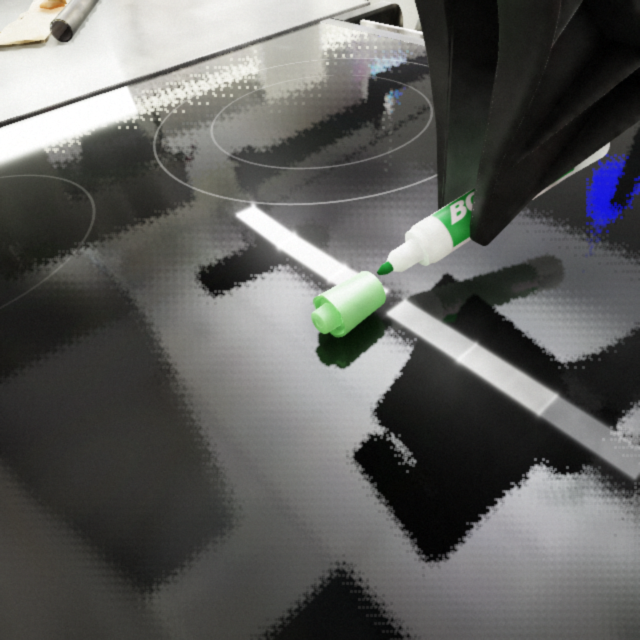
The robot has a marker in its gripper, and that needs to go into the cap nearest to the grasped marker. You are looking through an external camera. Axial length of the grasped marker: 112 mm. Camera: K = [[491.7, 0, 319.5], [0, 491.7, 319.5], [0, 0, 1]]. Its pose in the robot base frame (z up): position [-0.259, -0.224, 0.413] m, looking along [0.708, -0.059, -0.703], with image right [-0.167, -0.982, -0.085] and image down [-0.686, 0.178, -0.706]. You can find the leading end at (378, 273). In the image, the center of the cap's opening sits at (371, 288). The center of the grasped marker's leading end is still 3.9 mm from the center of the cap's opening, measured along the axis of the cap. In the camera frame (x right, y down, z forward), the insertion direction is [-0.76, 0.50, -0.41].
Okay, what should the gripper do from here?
Swing the marker's tail end 16 degrees away from the viewer, pivoting on its leading end. Move the marker 3.5 mm toward the bottom of the picture and 3.6 mm away from the viewer. Then guide it straight in.
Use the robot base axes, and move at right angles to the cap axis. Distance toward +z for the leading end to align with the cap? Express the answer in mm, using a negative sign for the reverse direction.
-5.0
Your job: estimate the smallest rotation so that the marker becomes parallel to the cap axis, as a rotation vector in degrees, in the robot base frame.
[10, 6, 11]
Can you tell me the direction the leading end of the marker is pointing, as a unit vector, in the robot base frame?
[-0.33, 0.92, -0.20]
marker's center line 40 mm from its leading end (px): (457, 223)
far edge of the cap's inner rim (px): (364, 293)
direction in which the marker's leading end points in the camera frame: [-0.83, 0.53, -0.15]
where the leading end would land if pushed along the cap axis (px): (371, 278)
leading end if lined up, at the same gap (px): (378, 283)
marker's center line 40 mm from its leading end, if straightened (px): (444, 230)
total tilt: 16 degrees
